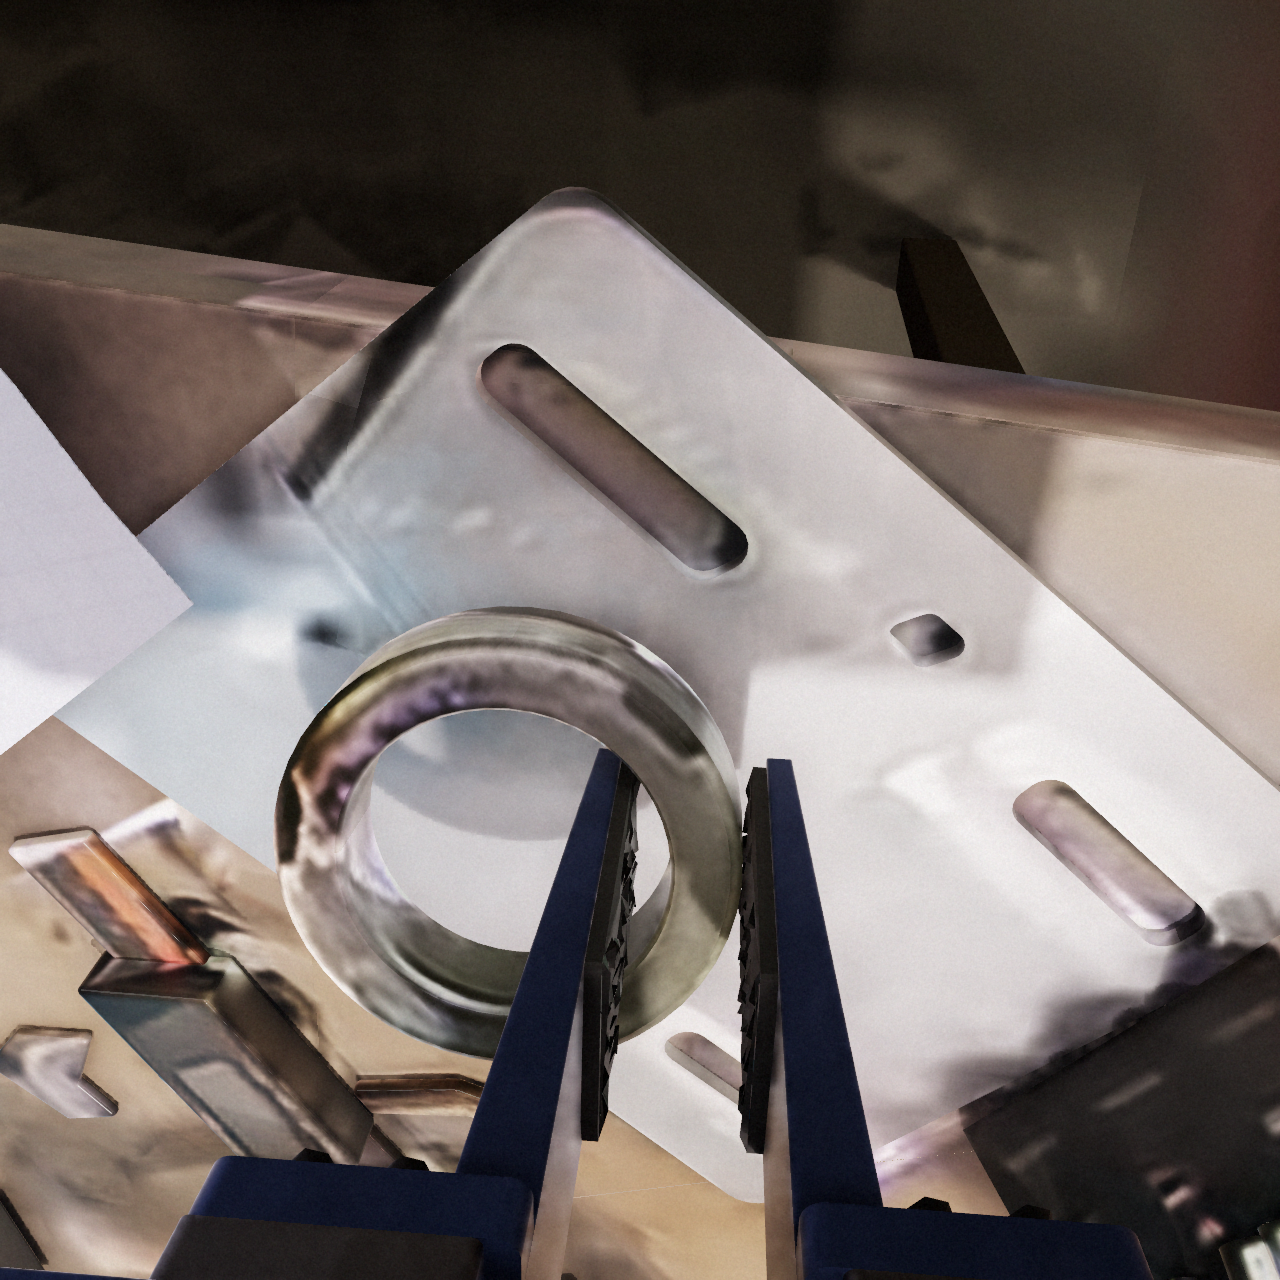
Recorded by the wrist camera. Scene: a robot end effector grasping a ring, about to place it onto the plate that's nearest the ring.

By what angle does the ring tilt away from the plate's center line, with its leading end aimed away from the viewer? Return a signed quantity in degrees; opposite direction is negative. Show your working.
If it were straight, the ring would be seen about 40° from end-on
It's seen about 28° from end-on
Its tail end leans 40 - 28 = 12° toward the viewer, so its leading end points away from the viewer
So: 12

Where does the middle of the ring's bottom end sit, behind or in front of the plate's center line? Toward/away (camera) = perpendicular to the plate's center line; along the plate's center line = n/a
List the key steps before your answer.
Leading end at x=521, y=817, plate at x=689, y=793
Gap along the axis ≈ 29.3 mm
Pushed straight on, it lands at x=555, y=714
Its miss has a component of 48.1 px toward the viewer
Scale that way ≈ 4.58 px/mm
Offset = 48.1 / 4.58 = 10.5 mm
So: in front

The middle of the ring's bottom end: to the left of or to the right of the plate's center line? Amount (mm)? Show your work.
Leading end at x=521, y=817, plate at x=689, y=793
Gap along the axis ≈ 29.3 mm
Pushed straight on, it lands at x=555, y=714
Its miss has a component of 147.9 px to the left
Scale that way ≈ 5.63 px/mm
Offset = 147.9 / 5.63 = 26.3 mm
So: 26.3 mm left
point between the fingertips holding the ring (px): x=690, y=834
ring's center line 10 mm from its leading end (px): x=510, y=848
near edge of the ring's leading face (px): x=562, y=611
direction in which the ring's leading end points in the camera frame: [0.07, -0.31, 0.95]
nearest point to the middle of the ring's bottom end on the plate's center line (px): x=674, y=904
